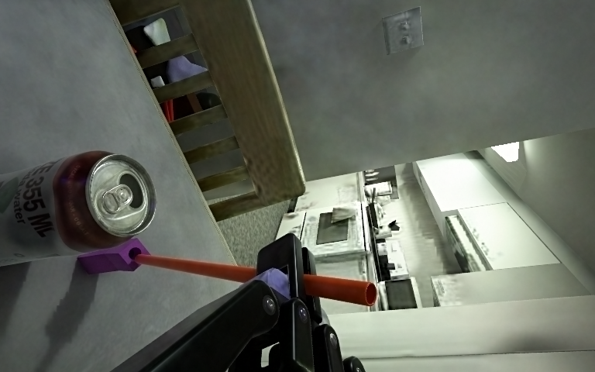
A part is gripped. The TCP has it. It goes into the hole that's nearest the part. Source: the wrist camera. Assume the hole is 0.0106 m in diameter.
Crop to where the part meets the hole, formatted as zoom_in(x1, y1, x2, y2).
zoom_in(90, 210, 190, 310)
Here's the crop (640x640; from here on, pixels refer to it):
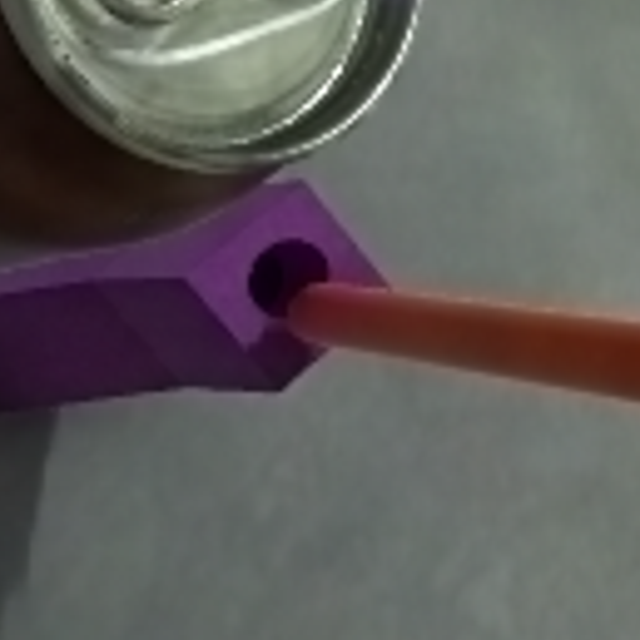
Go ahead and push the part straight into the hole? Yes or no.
No. Tilt the part's back end 3° toward the top of the picture and 5° to the far side, pivoting on its leading end. Move the part 5 mm toward the top of the picture and 2 mm to the near side. Then guide it straight in.
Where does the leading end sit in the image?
[318, 312]
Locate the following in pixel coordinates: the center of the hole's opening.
[289, 278]
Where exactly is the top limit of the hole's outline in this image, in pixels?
[293, 239]
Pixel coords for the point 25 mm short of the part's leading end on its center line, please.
[387, 323]
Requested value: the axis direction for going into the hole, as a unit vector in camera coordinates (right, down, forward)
[-0.77, 0.15, 0.62]
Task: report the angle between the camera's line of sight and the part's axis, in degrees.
19
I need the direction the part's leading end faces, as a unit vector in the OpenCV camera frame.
[-0.71, 0.11, 0.69]
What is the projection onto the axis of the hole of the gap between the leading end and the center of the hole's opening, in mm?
4
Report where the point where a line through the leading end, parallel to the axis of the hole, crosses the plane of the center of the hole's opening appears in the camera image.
[305, 312]
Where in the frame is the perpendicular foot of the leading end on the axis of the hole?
[302, 278]
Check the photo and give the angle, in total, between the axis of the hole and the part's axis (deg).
6
